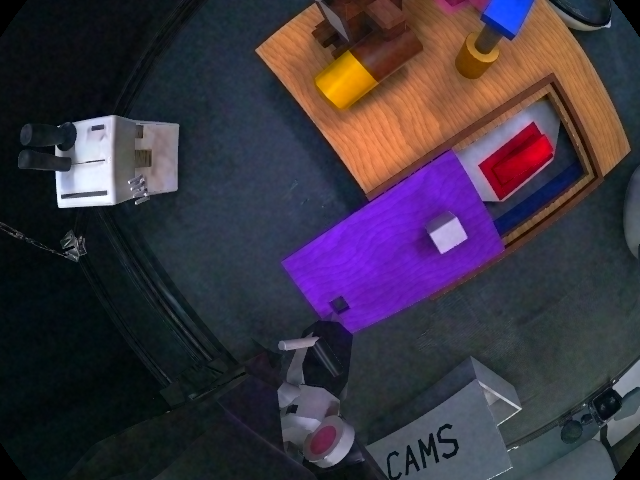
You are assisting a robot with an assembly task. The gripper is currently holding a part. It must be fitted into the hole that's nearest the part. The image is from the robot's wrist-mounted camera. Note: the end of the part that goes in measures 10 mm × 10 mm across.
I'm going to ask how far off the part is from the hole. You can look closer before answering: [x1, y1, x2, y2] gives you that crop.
[290, 270, 390, 370]
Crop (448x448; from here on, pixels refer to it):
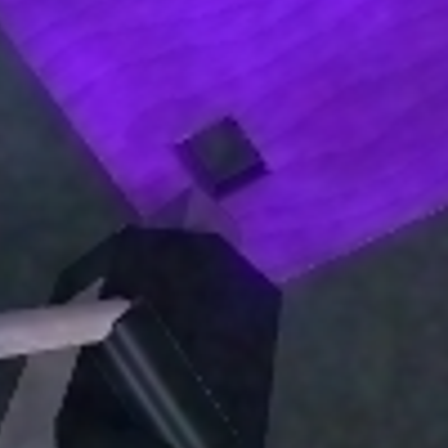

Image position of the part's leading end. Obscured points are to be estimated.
(195, 212)

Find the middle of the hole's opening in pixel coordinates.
(219, 159)

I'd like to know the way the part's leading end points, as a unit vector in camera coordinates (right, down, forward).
[0.17, -0.26, 0.95]

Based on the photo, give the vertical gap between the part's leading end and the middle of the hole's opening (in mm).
25.8

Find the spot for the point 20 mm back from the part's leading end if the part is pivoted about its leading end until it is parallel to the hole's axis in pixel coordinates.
(157, 296)

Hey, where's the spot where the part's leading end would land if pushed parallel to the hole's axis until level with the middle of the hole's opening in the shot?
(233, 125)

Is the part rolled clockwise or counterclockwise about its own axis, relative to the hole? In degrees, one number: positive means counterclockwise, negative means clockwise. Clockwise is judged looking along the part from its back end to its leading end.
9

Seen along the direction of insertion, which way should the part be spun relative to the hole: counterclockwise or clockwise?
It should be spun clockwise.

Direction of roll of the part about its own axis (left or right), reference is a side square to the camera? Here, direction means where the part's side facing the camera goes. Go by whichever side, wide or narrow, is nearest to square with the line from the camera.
Right

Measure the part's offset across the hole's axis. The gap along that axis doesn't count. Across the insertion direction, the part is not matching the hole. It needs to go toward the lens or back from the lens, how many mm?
Back from the lens, 6.6 mm.

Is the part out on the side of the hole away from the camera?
No

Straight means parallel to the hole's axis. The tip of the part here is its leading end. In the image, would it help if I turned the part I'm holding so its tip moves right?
Yes

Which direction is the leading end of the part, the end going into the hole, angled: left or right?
left

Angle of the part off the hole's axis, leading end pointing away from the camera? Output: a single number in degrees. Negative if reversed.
2

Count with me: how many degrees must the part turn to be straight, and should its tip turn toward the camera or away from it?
2 degrees, toward the camera.

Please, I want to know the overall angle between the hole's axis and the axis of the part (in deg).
6
